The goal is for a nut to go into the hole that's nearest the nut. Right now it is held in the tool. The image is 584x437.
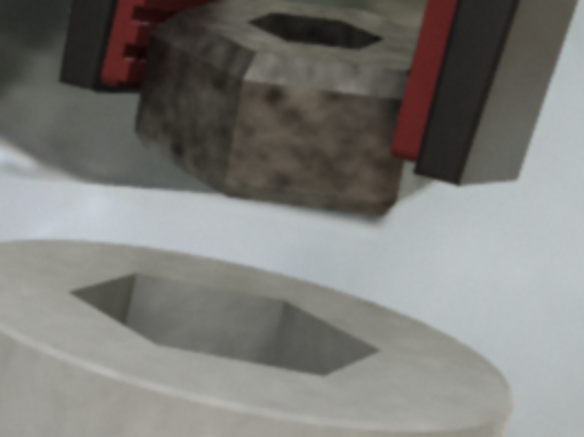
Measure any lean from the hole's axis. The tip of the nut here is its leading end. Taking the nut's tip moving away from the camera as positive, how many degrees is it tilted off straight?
7.0°

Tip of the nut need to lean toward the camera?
Yes

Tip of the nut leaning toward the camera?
No

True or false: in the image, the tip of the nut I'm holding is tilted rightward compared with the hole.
True

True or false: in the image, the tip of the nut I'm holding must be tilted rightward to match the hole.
False

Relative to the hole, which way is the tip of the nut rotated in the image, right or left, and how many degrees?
Right, 2.4 degrees

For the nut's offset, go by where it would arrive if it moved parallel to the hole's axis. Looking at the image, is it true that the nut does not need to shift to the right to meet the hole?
Yes

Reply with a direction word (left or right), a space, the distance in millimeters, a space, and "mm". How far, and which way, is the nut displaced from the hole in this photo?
right 3 mm
